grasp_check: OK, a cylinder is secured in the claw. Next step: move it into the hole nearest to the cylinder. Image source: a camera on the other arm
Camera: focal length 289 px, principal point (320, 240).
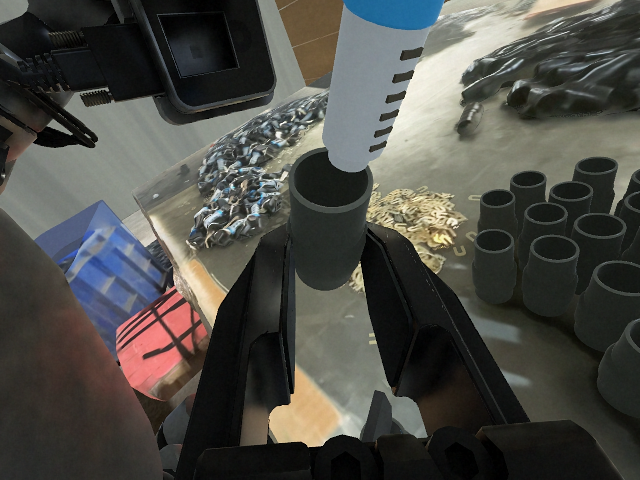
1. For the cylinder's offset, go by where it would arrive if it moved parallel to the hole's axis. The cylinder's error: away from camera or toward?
Away from the camera.
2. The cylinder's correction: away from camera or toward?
Toward the camera.
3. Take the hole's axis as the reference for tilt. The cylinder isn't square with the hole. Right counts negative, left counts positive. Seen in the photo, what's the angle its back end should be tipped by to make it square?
6°
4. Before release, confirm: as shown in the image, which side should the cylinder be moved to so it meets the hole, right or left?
Left
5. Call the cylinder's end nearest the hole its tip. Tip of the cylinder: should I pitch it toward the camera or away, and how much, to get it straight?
Away, 5°
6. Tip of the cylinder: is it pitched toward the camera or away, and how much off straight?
Toward, 5°
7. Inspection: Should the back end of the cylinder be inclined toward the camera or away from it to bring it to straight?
The back end should be inclined 5° toward the camera.
